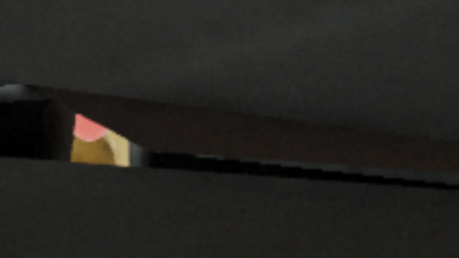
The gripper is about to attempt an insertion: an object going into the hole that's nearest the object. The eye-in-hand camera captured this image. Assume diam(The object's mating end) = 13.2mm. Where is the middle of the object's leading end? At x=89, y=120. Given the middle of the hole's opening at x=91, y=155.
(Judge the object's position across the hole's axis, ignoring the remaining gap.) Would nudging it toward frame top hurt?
Yes
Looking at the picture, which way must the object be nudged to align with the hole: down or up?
Down
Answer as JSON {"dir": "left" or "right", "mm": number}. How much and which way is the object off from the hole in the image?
{"dir": "left", "mm": 1.7}
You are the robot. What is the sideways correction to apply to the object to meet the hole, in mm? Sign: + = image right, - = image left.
+1.7 mm
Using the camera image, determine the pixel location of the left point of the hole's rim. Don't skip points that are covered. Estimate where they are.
x=65, y=155
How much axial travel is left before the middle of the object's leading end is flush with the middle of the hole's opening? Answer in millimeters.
Unclear when looking along the axis: probably 14 to 40 mm. A look from the side would settle it.
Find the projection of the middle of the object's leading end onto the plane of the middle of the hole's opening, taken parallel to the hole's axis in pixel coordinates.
x=86, y=136
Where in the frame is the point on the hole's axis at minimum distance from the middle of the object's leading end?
x=95, y=141
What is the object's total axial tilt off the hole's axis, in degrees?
17.4
